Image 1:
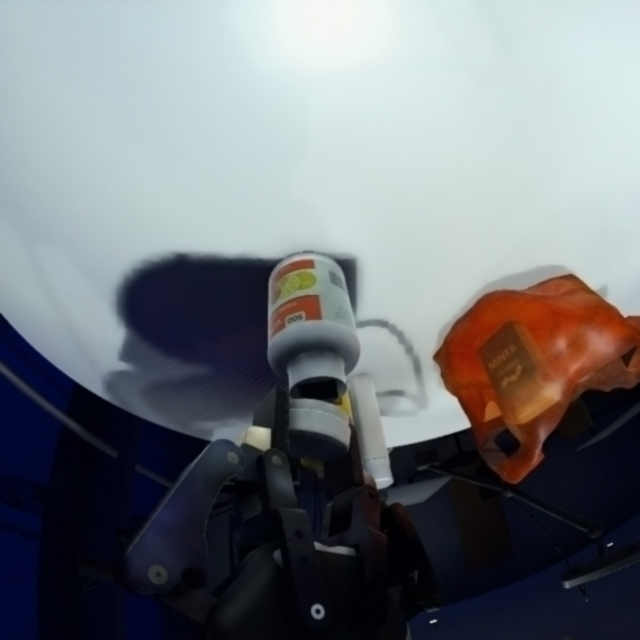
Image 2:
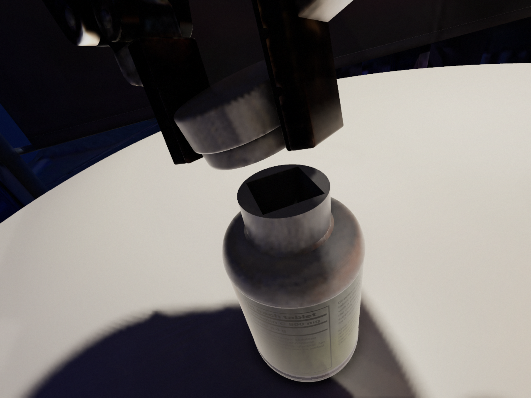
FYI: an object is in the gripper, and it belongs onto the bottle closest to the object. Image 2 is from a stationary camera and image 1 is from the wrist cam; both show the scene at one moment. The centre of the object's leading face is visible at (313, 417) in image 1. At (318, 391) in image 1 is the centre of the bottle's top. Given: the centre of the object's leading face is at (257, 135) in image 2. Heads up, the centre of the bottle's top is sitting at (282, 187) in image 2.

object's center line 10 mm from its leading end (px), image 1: (310, 434)
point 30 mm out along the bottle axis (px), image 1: (324, 442)
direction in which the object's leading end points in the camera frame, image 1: [0.14, -0.70, 0.70]
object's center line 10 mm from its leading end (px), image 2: (244, 106)
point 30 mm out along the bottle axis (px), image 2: (268, 98)
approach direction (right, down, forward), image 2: [0.17, 0.79, 0.58]
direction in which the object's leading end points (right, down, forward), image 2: [0.40, 0.74, 0.54]
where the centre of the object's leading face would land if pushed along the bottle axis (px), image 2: (267, 182)
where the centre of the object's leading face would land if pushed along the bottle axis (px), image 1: (310, 387)

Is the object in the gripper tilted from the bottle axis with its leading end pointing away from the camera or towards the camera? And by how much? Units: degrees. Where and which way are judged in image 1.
3° away

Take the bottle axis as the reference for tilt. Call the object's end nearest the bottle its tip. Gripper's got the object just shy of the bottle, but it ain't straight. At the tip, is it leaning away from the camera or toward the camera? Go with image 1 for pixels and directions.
Away

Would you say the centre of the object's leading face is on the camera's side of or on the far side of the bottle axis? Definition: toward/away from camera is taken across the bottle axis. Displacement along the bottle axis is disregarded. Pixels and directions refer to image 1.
camera's side

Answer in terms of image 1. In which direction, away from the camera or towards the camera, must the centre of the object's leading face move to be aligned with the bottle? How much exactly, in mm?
5.6 mm away

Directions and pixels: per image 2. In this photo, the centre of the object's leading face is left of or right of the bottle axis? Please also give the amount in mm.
4.9 mm left

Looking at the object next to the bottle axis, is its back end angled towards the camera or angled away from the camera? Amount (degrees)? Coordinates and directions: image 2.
1° away

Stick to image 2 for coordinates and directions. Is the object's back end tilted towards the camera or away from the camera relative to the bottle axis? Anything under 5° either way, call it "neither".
neither
